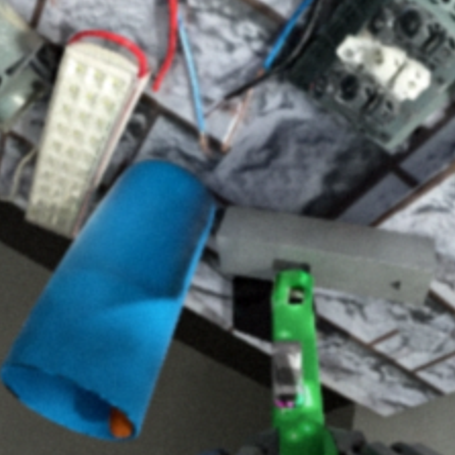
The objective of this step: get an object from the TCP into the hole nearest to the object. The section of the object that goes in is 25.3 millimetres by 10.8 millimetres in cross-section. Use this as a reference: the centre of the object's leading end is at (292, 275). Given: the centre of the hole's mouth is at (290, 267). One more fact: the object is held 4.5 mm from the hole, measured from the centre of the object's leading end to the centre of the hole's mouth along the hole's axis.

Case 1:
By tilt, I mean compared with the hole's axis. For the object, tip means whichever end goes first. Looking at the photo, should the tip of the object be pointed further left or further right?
It should be pointed further right.
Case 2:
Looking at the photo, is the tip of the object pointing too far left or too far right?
It's pointing too far left.
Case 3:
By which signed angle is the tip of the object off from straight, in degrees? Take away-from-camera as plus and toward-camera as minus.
+16°
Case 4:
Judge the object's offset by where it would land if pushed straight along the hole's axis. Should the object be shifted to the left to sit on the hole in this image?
Yes
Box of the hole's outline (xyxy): [270, 257, 310, 276]
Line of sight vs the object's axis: 35°
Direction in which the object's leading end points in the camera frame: [0.03, -0.64, 0.77]
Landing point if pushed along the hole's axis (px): (294, 270)
